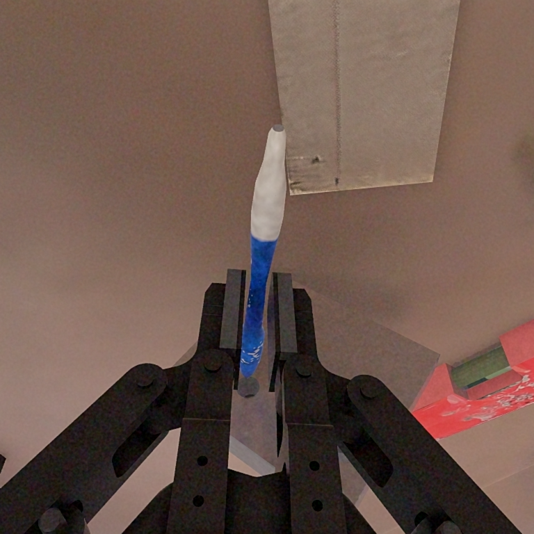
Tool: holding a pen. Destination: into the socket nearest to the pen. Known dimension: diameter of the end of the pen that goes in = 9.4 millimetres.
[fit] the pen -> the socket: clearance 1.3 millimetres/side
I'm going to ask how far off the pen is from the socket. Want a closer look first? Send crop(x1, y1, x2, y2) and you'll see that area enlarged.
crop(210, 320, 310, 420)
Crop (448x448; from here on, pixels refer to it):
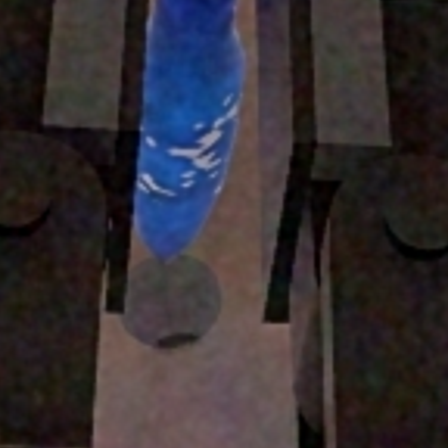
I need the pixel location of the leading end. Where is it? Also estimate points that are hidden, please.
(162, 257)
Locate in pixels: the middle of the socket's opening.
(169, 299)
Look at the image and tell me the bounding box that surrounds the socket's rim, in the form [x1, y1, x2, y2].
[116, 253, 222, 348]
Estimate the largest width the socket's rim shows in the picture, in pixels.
106
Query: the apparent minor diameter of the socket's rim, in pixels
94
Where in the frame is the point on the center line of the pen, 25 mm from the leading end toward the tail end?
(176, 158)
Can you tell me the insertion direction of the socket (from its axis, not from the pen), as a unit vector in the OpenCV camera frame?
[0.05, 0.69, 0.73]
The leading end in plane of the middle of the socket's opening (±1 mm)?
No
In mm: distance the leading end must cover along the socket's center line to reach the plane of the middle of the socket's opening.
8 mm
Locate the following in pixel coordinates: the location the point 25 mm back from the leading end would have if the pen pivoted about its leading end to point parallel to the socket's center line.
(143, 130)
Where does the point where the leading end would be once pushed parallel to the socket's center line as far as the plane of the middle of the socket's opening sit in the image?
(168, 293)
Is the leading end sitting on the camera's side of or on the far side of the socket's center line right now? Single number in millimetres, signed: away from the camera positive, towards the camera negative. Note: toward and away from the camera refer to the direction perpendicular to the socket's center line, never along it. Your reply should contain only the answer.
1
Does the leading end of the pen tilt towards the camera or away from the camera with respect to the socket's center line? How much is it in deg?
9° away
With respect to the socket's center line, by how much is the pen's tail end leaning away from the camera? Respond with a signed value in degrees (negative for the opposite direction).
-9
